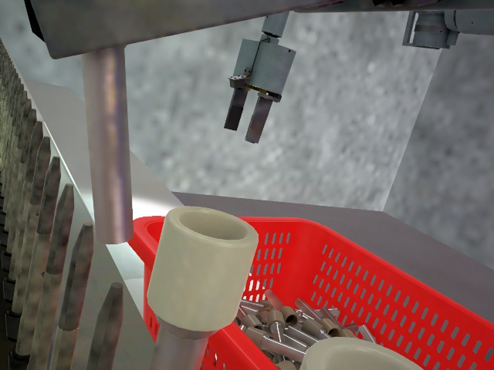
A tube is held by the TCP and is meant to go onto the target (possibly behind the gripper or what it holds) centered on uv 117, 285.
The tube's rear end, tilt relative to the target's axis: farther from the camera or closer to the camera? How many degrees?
Closer, 3 deg
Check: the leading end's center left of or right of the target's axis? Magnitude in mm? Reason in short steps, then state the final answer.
Leading end at x=115, y=236, target at x=117, y=285
Gap along the axis ≈ 17.9 mm
Pushed straight on, it lands at x=105, y=283
Its miss has a component of 12.1 px left
Scale that way ≈ 3.01 px/mm
Offset = 12.1 / 3.01 = 4.0 mm
Final answer: Left, 4.0 mm
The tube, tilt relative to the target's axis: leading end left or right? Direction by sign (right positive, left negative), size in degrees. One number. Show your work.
Leading end at x=115, y=236
50 mm back along its center line: x=104, y=83
If it were straight, that would be at x=146, y=88
The difference has a component of 41.1 px left
At about 3.5 px/mm, that's 41.1 / 3.5 = 11.7 mm
Its rear end leans asin(11.7 / 50) = 14° that way, so its leading end points right
Final answer: +14
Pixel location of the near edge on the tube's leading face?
x=113, y=244
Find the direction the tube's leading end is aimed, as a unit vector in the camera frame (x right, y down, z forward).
[-0.04, 0.94, 0.34]
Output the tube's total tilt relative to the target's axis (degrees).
14 deg
